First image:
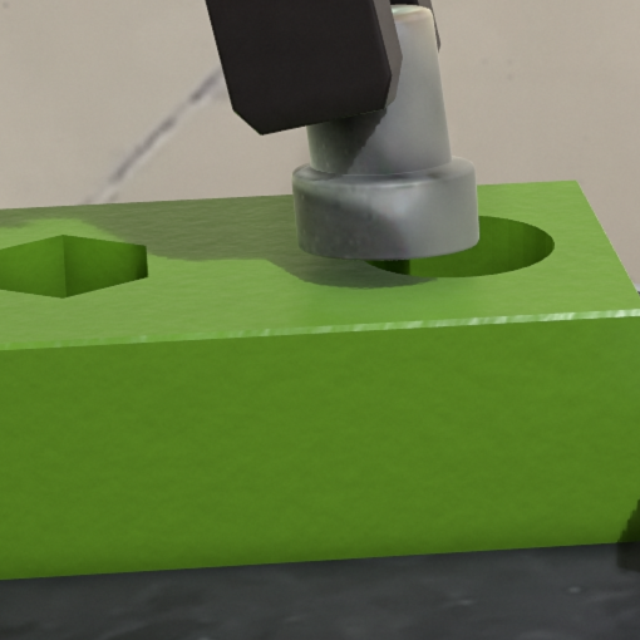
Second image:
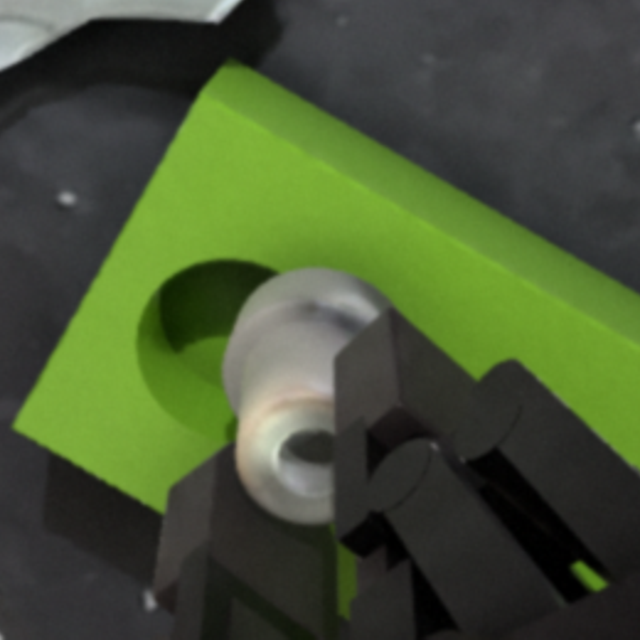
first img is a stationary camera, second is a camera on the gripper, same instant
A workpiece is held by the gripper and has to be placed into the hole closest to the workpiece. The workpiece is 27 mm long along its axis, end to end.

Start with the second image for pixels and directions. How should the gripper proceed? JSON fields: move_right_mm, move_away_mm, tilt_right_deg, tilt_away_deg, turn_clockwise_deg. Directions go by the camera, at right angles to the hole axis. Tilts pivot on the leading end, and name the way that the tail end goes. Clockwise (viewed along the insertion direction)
{"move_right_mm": -9.8, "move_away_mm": 4.7, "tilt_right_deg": 2, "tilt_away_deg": -8, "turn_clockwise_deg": 0}
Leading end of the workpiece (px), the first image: (388, 244)
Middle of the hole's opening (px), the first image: (454, 245)
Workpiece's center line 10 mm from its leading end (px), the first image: (385, 157)
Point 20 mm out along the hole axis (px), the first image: (452, 78)
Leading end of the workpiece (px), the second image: (323, 347)
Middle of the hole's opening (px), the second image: (233, 352)
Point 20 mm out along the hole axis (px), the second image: (209, 414)
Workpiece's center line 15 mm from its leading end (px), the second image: (303, 409)
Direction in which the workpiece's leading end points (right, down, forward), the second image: [0.17, -0.35, 0.92]
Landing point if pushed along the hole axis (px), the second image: (324, 339)
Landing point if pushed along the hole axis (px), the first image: (388, 268)
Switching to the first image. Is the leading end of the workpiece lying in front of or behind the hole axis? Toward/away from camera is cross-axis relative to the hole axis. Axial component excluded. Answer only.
In front
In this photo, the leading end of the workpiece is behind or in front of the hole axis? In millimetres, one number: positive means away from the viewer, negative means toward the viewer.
-7.8
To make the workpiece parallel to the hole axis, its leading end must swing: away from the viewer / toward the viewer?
Away
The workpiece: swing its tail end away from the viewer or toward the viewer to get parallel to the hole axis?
Toward
